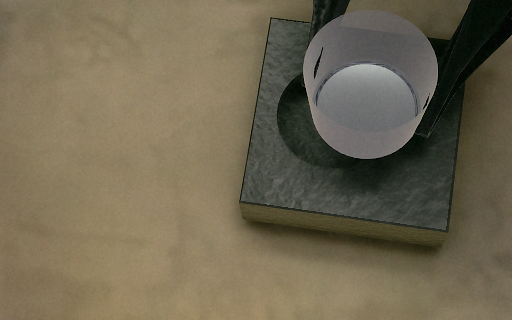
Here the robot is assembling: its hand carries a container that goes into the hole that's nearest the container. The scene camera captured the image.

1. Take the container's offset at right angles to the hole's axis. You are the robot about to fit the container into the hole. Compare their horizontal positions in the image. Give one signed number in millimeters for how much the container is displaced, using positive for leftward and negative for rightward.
-16.5 mm
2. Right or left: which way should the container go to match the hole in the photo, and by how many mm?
Left, 16.5 mm
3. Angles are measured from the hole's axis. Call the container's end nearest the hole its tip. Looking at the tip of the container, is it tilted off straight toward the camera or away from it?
Toward
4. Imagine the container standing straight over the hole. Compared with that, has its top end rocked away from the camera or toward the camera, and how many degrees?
Away from the camera, 3.0 degrees.
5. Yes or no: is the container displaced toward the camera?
Yes
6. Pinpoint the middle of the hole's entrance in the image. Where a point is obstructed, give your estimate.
(331, 115)
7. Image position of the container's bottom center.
(365, 109)
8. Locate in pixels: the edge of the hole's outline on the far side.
(336, 64)
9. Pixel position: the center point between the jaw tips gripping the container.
(363, 105)
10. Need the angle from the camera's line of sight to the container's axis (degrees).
23.2°
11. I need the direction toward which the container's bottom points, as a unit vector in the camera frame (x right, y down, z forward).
[0.04, 0.35, 0.94]
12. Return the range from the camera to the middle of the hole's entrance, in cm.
58.8 cm
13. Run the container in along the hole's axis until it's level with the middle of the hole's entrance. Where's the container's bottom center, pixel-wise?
(364, 121)
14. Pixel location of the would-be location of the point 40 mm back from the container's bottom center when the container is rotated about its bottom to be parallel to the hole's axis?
(369, 78)
